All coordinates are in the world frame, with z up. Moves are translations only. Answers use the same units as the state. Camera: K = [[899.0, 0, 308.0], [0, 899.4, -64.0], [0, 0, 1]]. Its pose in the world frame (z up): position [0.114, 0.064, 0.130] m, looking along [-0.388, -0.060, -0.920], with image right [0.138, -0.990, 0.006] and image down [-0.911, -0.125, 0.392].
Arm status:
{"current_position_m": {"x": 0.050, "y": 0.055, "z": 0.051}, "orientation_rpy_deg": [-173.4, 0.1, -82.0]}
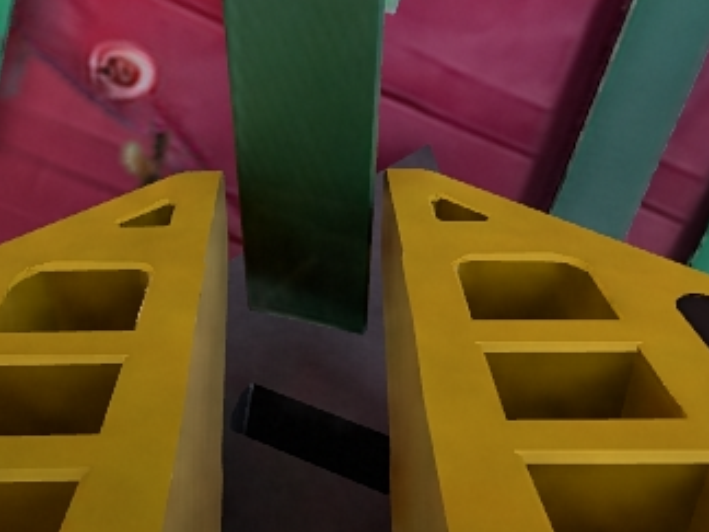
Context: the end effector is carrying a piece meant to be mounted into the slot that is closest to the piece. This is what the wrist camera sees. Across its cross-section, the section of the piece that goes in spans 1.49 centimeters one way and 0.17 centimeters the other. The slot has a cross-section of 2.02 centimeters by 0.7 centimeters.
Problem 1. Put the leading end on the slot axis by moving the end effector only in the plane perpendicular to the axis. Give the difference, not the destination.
{"x": 0.000, "y": -0.003, "z": 0.005}
